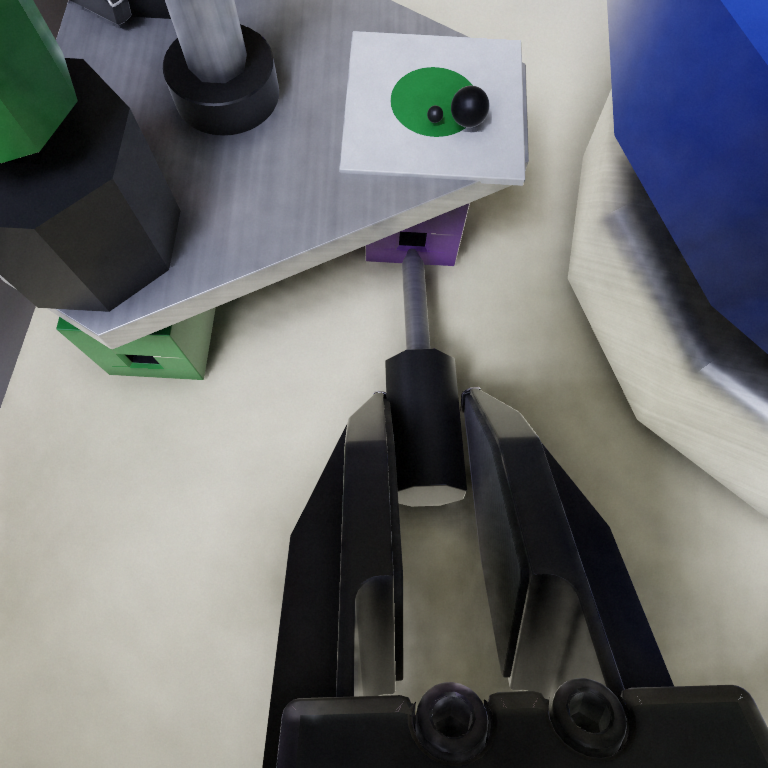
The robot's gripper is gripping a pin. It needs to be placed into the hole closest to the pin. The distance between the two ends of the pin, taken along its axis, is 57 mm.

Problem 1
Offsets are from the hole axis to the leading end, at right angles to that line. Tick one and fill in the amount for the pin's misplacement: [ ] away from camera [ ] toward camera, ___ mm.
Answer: Toward camera, 1.6 mm
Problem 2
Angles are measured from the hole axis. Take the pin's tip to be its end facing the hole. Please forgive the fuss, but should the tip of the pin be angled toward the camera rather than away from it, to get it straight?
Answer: Yes
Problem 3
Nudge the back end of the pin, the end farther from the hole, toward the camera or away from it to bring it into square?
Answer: Away from it
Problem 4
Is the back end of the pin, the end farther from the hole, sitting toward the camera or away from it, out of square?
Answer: Toward the camera
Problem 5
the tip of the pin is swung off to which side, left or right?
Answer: left
